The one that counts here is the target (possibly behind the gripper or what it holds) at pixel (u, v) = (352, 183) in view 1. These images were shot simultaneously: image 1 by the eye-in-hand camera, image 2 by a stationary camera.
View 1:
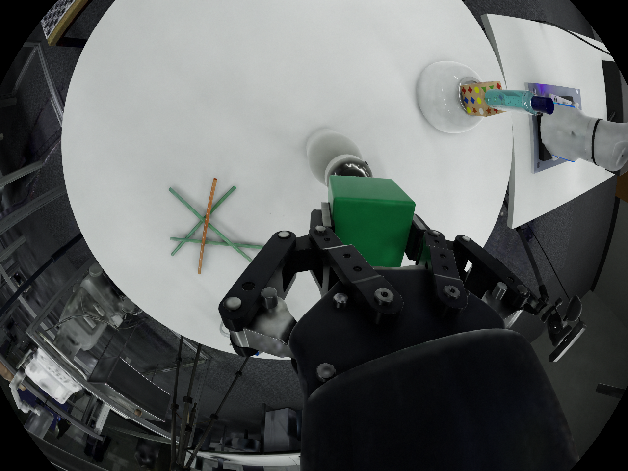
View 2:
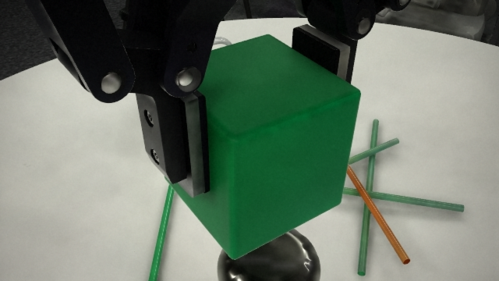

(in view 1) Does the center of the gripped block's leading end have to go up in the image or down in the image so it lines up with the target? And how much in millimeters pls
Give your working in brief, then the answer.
Leading end at (358, 206), target at (352, 183)
Gap along the axis ≈ 26.3 mm
Pushed straight on, it lands at (351, 195)
Its miss has a component of 12.5 px down in the image
Scale that way ≈ 1.08 px/mm
Offset = 12.5 / 1.08 = 11.6 mm
So: Up, 11.6 mm
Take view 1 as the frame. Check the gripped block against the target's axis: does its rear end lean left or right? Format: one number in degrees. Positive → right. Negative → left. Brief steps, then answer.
Leading end at (358, 206)
50 mm back along its center line: (371, 239)
If it were straight, that would be at (376, 237)
The difference has a component of 4.4 px left
At about 1.57 px/mm, that's 4.4 / 1.57 = 2.8 mm
Its rear end leans asin(2.8 / 50) = 3° that way, so its leading end points right
So: -3
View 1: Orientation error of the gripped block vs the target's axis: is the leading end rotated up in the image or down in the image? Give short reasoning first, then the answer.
Leading end at (358, 206)
50 mm back along its center line: (371, 239)
If it were straight, that would be at (376, 237)
The difference has a component of 1.9 px down in the image
At about 1.47 px/mm, that's 1.9 / 1.47 = 1.3 mm
Its rear end leans asin(1.3 / 50) = 1° that way, so its leading end points up in the image
So: Up
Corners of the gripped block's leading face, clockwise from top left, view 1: (329, 174), (392, 178), (383, 235), (325, 233)
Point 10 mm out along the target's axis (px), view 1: (354, 186)
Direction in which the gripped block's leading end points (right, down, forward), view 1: [0.01, -0.50, 0.87]
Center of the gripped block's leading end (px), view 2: (250, 191)
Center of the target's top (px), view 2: (269, 253)
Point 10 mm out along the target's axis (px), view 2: (269, 237)
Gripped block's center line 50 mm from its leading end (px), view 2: (254, 77)
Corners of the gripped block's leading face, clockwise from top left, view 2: (163, 179), (264, 138), (342, 205), (232, 263)
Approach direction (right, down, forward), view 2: [0.01, 0.76, 0.65]
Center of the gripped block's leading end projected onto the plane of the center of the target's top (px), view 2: (251, 235)
